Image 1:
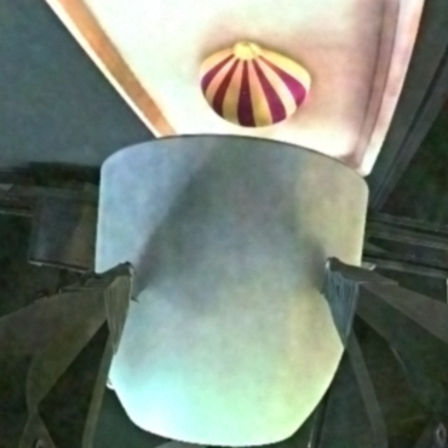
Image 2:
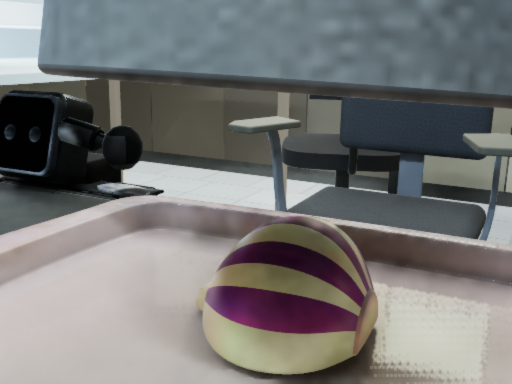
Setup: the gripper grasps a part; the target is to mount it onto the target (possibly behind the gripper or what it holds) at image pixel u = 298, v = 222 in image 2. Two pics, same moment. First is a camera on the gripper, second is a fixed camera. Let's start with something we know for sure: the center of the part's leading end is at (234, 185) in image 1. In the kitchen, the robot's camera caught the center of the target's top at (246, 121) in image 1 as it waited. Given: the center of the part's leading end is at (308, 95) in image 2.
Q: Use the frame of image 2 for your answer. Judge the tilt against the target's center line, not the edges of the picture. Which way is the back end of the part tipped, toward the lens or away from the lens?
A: Away from the lens
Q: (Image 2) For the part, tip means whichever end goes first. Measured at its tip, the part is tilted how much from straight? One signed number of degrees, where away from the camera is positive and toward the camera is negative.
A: -5°
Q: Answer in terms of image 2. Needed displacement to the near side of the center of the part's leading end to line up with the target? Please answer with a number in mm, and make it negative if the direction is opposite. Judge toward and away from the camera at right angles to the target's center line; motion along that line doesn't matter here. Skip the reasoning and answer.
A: -1.3
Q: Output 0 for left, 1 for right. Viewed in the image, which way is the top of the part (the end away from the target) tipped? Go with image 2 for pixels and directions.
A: 1
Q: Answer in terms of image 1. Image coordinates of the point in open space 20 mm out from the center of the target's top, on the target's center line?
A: (240, 158)
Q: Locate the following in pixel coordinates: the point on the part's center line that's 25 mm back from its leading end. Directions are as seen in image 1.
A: (230, 236)
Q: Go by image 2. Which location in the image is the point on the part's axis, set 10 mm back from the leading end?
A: (311, 53)
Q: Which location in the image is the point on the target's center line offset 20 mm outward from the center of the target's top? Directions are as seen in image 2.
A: (301, 147)
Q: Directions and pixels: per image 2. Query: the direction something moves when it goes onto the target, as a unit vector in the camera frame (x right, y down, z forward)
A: [-0.02, 0.97, 0.24]
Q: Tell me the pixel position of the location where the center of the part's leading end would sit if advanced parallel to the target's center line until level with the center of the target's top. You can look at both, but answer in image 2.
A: (303, 224)
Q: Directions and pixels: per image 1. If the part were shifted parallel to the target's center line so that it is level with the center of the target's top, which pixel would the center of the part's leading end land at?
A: (245, 123)
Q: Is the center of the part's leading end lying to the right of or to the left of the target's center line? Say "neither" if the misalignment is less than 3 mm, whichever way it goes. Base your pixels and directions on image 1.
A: neither
